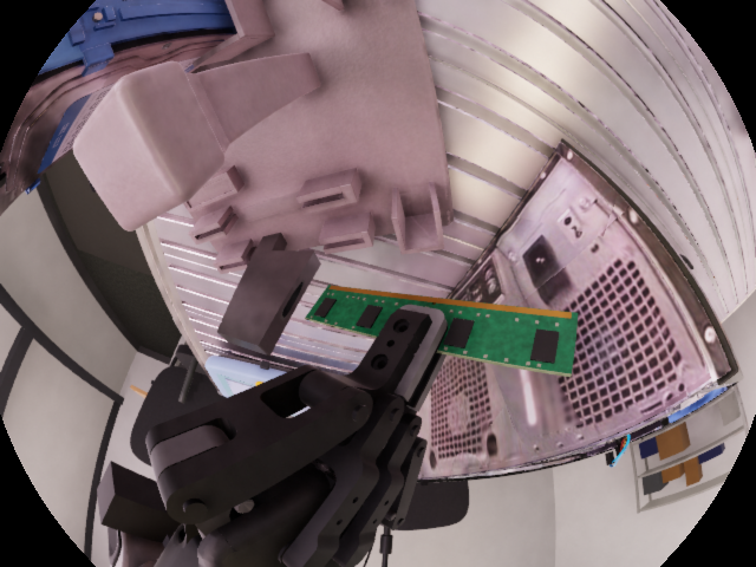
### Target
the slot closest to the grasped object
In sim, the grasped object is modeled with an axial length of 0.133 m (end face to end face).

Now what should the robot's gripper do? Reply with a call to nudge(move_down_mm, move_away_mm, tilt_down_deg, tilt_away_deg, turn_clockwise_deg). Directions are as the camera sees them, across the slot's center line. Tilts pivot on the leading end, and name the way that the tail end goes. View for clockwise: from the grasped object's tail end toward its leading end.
nudge(0.2, 2.2, -3, 15, 0)
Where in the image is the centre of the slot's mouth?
(293, 299)
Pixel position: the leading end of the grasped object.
(317, 301)
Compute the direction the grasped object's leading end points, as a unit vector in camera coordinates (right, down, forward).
[-0.79, -0.08, 0.61]
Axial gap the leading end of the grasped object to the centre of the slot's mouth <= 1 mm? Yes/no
No
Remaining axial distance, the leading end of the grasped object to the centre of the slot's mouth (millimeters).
20.9 mm
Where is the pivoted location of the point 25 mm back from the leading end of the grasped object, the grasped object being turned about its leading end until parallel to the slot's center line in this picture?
(354, 306)
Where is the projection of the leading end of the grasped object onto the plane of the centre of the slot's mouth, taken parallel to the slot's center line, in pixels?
(290, 298)
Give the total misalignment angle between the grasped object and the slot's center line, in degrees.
15
